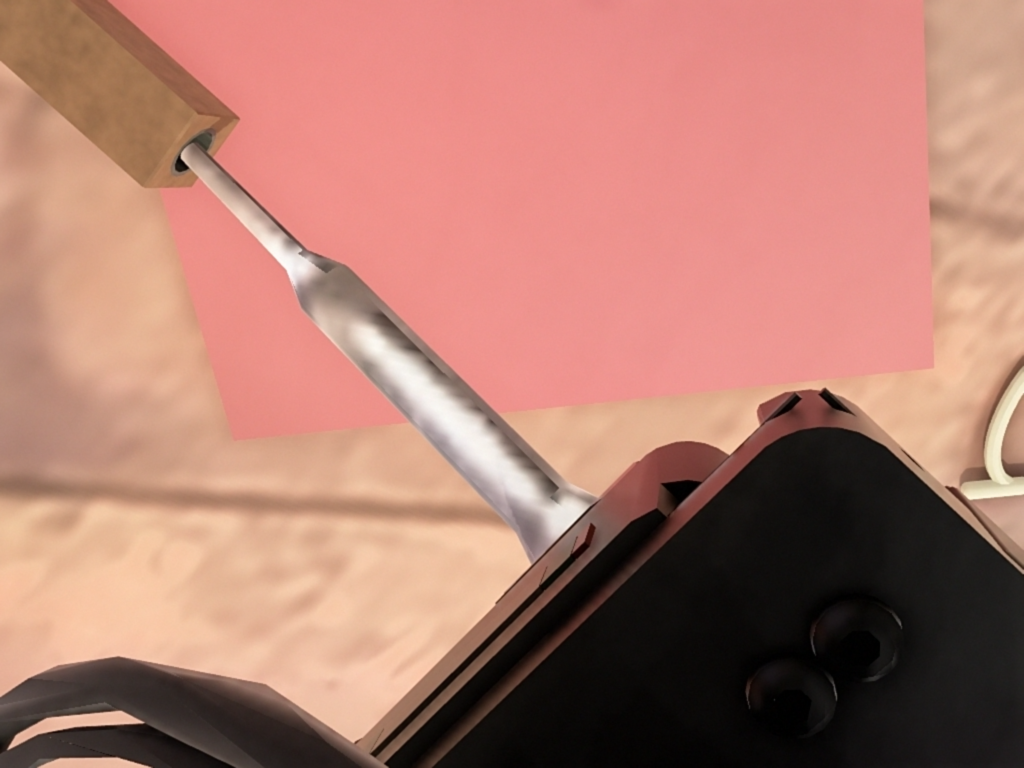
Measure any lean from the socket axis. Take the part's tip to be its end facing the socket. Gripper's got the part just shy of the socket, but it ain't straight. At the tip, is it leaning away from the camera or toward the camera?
Away
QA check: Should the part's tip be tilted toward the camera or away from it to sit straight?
The tip should be tilted 7° toward the camera.
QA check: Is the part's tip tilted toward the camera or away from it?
The tip is tilted 7° away from the camera.
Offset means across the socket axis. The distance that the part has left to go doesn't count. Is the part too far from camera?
No
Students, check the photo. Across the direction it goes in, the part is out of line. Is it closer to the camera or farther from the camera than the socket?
Closer
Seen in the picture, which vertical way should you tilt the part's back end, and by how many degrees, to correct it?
Up, 4°
